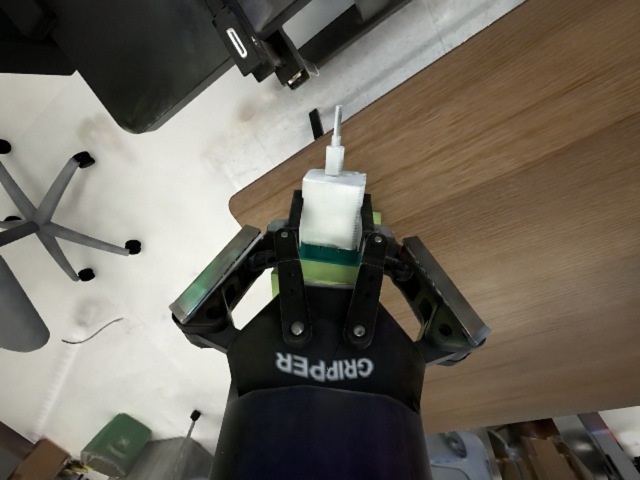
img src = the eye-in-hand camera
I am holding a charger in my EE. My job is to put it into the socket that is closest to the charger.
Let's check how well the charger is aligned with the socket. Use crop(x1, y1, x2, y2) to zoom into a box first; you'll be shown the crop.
crop(220, 30, 470, 280)
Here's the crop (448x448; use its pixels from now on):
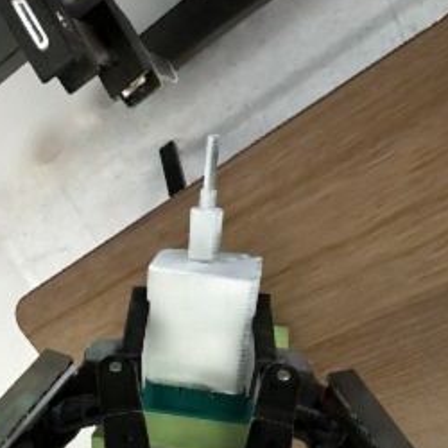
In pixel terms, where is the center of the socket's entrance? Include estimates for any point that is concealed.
[196, 396]
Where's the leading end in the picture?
[196, 391]
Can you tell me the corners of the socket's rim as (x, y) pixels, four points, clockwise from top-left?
[152, 376], [250, 387], [245, 420], [137, 407]
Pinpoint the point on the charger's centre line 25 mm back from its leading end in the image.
[200, 339]
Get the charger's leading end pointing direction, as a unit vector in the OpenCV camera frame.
[-0.04, 0.83, 0.56]
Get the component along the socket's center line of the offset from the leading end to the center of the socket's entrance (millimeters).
0.9
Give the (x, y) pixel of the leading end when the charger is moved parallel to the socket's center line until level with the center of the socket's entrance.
[196, 393]
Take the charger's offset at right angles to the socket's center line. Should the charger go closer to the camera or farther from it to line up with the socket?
Closer
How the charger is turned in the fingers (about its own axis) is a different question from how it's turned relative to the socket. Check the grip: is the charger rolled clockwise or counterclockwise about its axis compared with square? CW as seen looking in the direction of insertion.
Clockwise
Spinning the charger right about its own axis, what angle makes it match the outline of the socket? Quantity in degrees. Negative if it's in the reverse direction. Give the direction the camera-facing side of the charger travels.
-1.2
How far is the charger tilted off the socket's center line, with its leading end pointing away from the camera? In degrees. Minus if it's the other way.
5.3
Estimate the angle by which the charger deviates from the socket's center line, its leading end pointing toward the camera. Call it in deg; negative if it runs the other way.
-5.3
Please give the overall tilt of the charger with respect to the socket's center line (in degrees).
5.5
